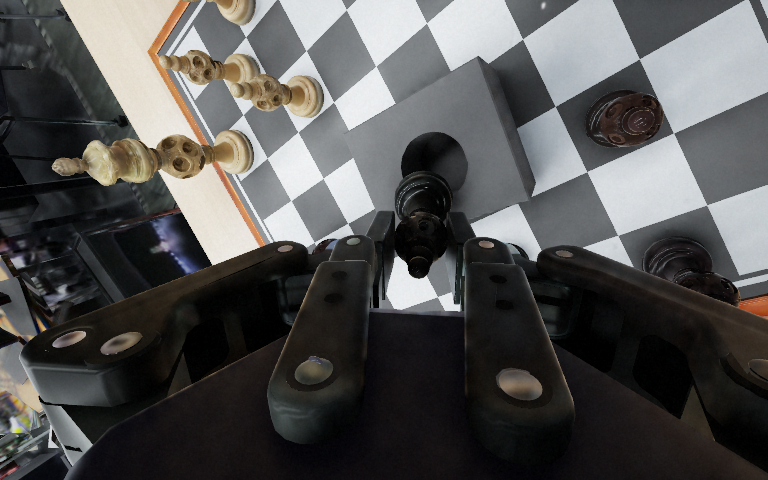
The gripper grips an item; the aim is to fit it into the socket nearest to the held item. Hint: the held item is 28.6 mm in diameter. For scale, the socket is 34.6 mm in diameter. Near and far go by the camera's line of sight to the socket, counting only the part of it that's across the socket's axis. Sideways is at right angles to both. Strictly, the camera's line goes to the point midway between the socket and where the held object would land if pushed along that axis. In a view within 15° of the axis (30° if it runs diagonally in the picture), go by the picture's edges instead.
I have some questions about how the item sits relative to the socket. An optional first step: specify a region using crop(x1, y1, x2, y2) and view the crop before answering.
crop(210, 80, 480, 350)
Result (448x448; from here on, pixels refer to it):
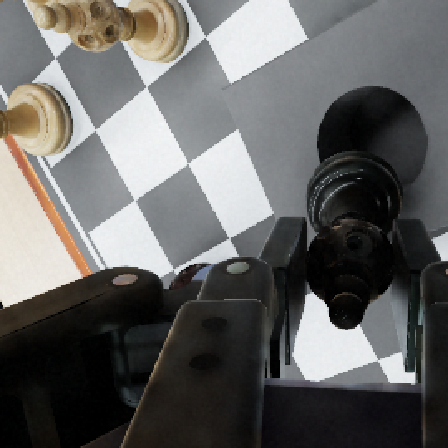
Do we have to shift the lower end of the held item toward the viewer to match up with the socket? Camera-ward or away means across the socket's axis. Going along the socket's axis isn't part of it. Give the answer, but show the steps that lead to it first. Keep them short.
Leading end at (353, 196), socket at (369, 146)
Gap along the axis ≈ 7.3 mm
Pushed straight in, it lands at (361, 191)
Its miss has a component of 27.2 px away from the viewer
Scale that way ≈ 3.1 px/mm
Offset = 27.2 / 3.1 = 8.8 mm
Answer: Yes
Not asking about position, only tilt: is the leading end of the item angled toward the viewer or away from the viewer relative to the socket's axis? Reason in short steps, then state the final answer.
Leading end at (353, 196)
50 mm back along its center line: (351, 276)
If it were straight, that would be at (280, 239)
The difference has a component of 40.6 px toward the viewer
At about 3.9 px/mm, that's 40.6 / 3.9 = 10.4 mm
Its tail end leans asin(10.4 / 50) = 12° that way, so its leading end points away from the viewer
Answer: Away
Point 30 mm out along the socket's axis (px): (334, 160)
